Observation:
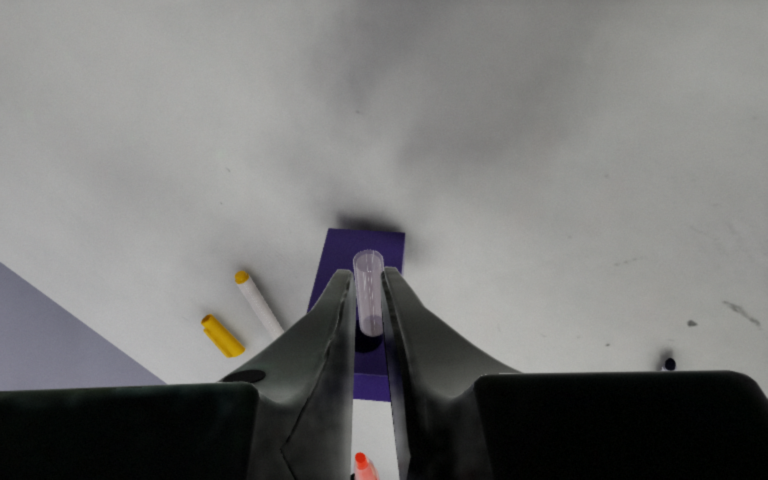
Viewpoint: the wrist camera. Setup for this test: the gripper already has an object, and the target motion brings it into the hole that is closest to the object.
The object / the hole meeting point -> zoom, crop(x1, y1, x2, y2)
crop(310, 260, 430, 380)
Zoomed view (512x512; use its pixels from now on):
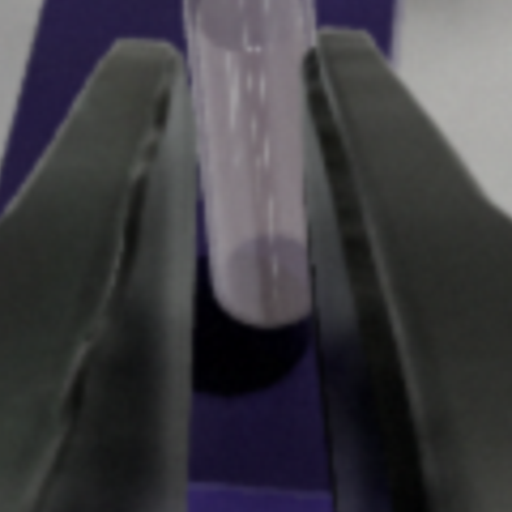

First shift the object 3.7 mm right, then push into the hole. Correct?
Not yet. That move goes the wrong way. Shift the object 3.7 mm left. Then slide it straight in.
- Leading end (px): (270, 277)
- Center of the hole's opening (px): (229, 321)
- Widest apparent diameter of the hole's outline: 168 px
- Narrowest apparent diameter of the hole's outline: 144 px
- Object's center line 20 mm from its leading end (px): (258, 129)
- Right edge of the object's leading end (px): (328, 271)
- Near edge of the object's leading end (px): (274, 326)
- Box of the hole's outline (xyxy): [146, 251, 313, 396]
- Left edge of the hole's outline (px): (145, 328)
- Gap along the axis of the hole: 5.3 mm
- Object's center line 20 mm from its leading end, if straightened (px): (262, 130)
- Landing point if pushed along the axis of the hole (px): (272, 311)
